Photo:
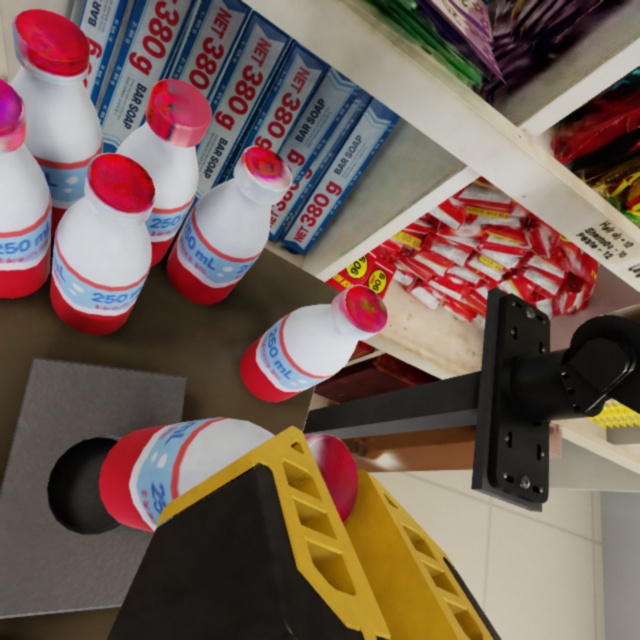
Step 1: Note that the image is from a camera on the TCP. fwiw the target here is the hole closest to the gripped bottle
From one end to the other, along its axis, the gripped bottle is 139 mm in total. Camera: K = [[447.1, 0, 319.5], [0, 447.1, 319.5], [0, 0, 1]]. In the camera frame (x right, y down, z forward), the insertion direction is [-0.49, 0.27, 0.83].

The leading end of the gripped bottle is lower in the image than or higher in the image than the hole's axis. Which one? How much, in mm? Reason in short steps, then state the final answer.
Leading end at (143, 475), hole at (99, 483)
Gap along the axis ≈ 10.1 mm
Pushed straight in, it lands at (139, 475)
Its miss has a component of 7.0 px up in the image
Scale that way ≈ 2.06 px/mm
Offset = 7.0 / 2.06 = 3.4 mm
So: 3.4 mm higher
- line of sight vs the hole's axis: 5°
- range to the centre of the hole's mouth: 26.7 cm
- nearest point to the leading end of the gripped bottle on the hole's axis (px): (101, 483)
